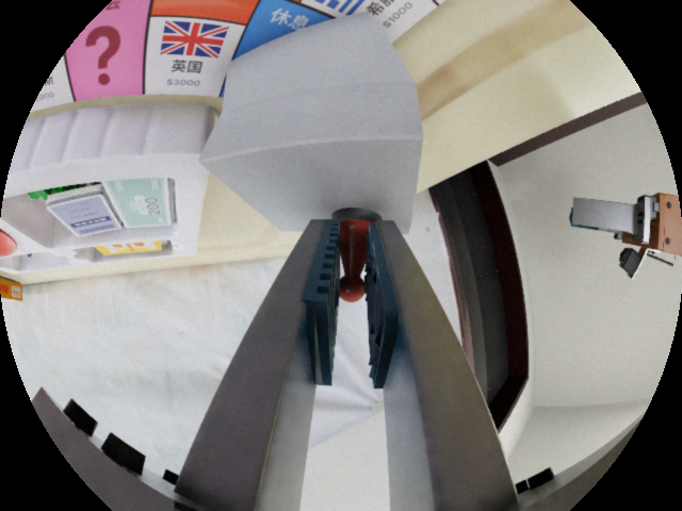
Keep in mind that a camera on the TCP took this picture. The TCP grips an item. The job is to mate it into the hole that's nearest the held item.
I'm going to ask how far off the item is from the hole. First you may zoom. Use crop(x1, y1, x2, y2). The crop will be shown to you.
crop(290, 170, 450, 330)
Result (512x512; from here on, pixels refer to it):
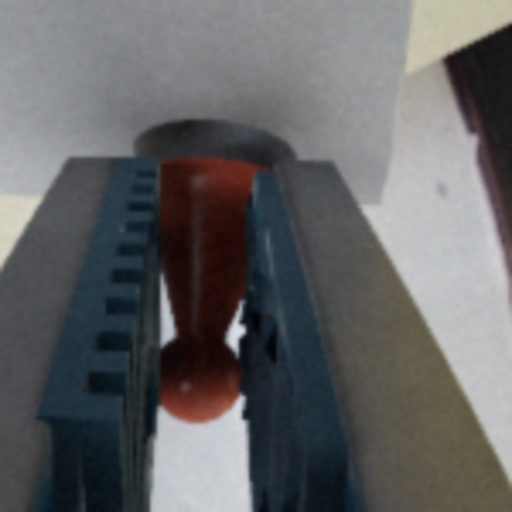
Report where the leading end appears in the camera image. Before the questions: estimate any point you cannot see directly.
(214, 179)
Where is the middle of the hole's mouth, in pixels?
(214, 156)
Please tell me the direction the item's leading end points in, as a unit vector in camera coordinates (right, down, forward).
[0.10, -0.98, 0.15]
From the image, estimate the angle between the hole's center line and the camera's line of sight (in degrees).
67°
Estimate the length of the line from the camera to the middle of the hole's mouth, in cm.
8.6 cm
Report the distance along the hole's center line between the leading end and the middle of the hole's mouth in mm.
3.7 mm
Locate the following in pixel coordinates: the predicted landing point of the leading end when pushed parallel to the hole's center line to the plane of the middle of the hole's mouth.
(217, 149)
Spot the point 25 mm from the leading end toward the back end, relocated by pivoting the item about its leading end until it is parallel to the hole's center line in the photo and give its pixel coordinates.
(193, 410)
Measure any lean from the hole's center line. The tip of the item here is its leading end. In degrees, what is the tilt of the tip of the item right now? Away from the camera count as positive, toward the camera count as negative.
-6°
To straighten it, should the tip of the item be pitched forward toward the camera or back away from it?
The tip should be pitched back away from the camera.
